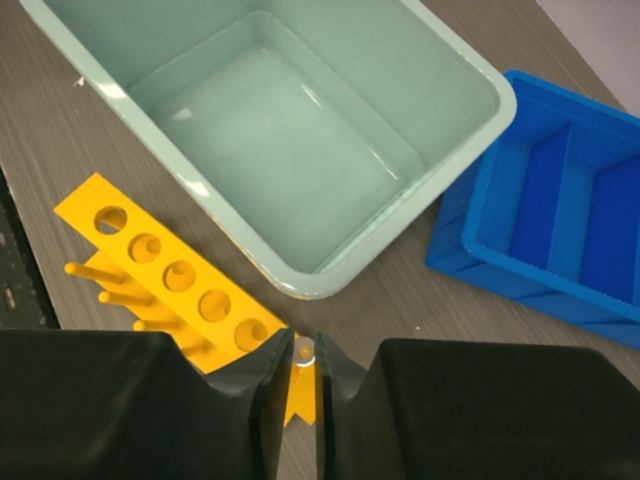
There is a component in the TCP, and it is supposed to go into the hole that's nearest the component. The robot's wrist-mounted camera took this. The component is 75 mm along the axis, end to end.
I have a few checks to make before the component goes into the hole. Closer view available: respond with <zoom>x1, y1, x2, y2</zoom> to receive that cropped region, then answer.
<zoom>230, 300, 350, 420</zoom>
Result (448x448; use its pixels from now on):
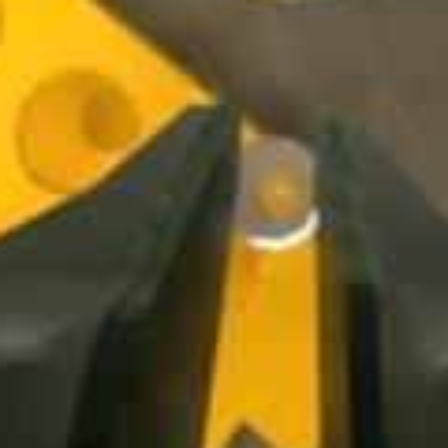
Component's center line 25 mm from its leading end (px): [279, 192]
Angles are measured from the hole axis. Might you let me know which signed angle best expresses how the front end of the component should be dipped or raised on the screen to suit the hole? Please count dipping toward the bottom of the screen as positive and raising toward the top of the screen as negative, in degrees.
-5°
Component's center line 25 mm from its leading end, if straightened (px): [291, 208]
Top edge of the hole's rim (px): [218, 180]
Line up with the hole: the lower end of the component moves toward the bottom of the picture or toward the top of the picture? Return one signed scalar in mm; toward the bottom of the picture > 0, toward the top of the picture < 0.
9
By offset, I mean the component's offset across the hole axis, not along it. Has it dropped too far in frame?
No
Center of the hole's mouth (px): [216, 245]
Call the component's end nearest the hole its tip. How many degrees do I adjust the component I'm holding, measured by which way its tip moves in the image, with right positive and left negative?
-4°
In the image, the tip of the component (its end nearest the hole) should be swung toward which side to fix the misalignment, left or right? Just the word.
left
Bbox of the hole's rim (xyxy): [154, 180, 277, 311]
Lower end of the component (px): [281, 193]
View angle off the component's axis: 1°
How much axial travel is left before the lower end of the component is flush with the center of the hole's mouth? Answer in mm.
Hard to tell when looking along the axis: roughly 1 to 24 mm. A look from the side would settle it.
